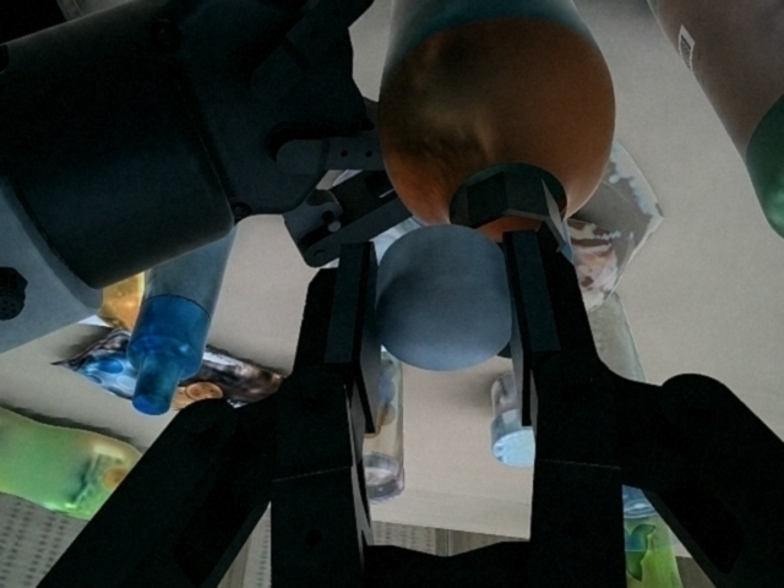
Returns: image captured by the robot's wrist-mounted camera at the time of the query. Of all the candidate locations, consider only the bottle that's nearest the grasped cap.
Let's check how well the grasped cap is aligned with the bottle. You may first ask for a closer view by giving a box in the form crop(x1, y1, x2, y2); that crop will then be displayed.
crop(220, 110, 650, 540)
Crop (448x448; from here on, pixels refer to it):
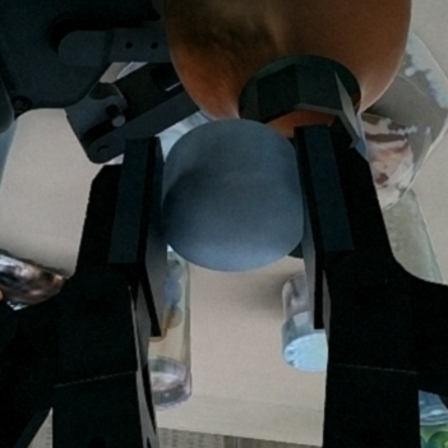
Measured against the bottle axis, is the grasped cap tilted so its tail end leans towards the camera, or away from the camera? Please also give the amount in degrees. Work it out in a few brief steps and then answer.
Leading end at (231, 170)
10 mm back along its center line: (232, 202)
If it were straight, that would be at (233, 203)
The difference has a component of 1.8 px towards the camera
At about 3.25 px/mm, that's 1.8 / 3.25 = 0.6 mm
Its tail end leans asin(0.6 / 10) = 3° that way, so its leading end points away from the camera
Answer: towards, 3°
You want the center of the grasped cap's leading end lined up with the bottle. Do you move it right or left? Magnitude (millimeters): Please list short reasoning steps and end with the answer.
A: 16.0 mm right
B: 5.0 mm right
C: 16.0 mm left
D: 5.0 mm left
Leading end at (231, 170), bottle at (303, 145)
Gap along the axis ≈ 3.6 mm
Pushed straight on, it lands at (230, 158)
Its miss has a component of 73.4 px left
Scale that way ≈ 4.6 px/mm
Offset = 73.4 / 4.6 = 16.0 mm
Answer: A
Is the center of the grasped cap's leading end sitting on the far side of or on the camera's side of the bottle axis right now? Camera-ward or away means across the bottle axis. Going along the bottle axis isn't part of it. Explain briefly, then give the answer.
Leading end at (231, 170), bottle at (303, 145)
Gap along the axis ≈ 3.6 mm
Pushed straight on, it lands at (230, 158)
Its miss has a component of 4.4 px away from the camera
Scale that way ≈ 3.29 px/mm
Offset = 4.4 / 3.29 = 1.3 mm
Answer: far side
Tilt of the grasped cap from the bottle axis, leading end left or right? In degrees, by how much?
right, 1°
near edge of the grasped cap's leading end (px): (223, 116)
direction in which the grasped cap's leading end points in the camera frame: [0.03, -0.69, 0.72]
